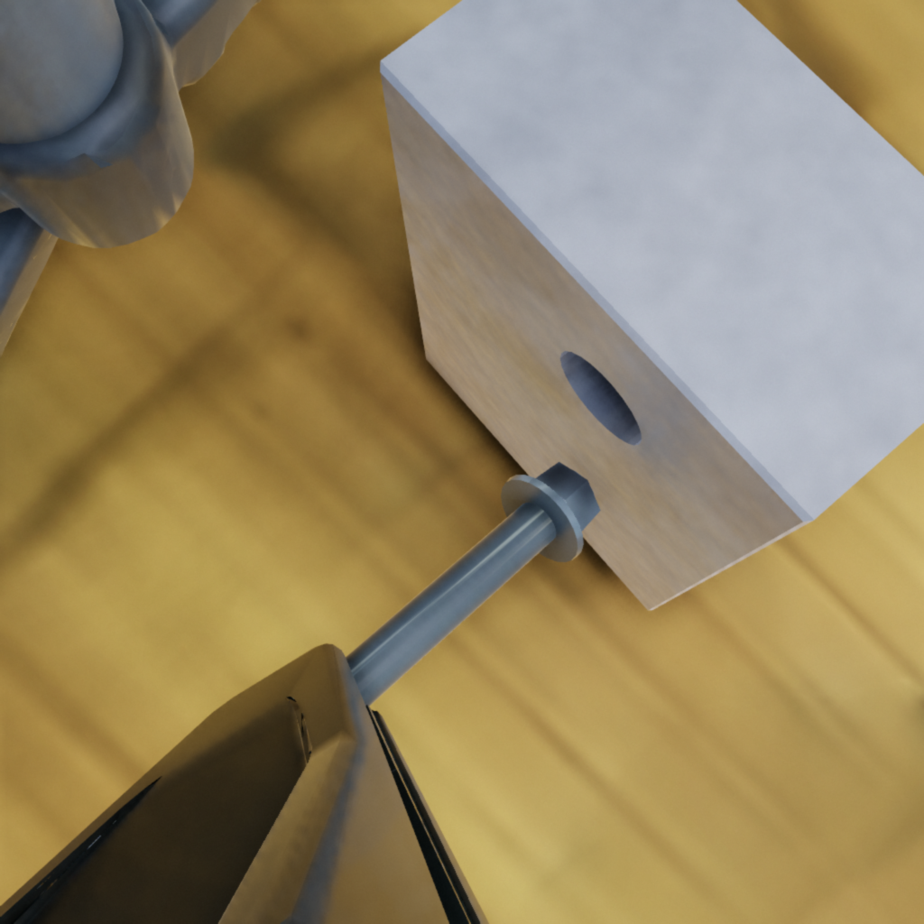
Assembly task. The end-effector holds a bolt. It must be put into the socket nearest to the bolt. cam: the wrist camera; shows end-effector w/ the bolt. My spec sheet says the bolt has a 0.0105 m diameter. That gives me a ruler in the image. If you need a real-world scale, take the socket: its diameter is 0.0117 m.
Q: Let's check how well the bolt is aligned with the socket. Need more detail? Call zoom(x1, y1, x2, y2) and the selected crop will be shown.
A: zoom(320, 260, 780, 720)
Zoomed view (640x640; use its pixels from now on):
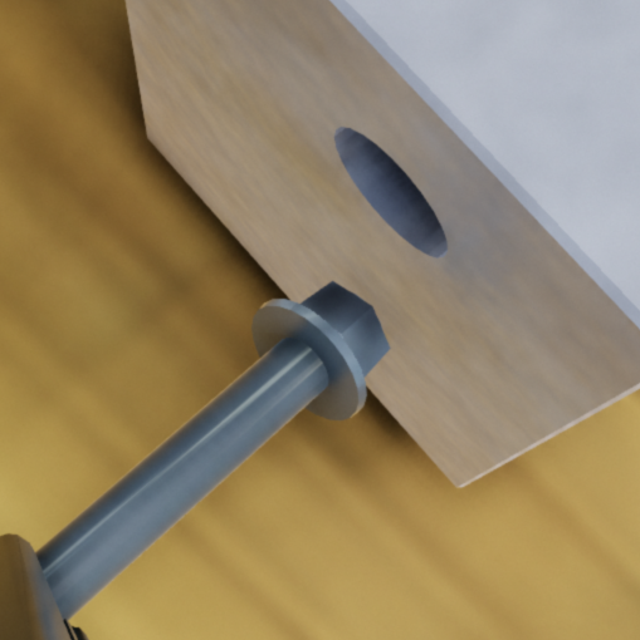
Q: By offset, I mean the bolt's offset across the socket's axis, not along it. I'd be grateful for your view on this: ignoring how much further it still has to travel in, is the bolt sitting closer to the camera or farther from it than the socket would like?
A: farther
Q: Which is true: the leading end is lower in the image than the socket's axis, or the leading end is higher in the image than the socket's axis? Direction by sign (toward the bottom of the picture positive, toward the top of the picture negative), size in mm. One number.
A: 5.4
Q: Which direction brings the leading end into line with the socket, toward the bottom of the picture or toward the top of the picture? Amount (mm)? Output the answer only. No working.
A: up, 5.4 mm
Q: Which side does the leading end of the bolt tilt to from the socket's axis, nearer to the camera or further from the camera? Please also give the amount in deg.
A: further, 19.9°
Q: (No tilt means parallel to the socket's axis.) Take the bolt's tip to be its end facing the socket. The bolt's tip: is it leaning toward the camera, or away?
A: away
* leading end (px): [355, 318]
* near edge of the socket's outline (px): [407, 175]
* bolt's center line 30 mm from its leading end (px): [63, 575]
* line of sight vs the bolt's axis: 58.2°
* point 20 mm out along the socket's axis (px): [171, 373]
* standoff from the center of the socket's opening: 5.9 mm
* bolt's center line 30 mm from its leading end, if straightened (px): [46, 578]
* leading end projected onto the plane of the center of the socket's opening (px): [413, 269]
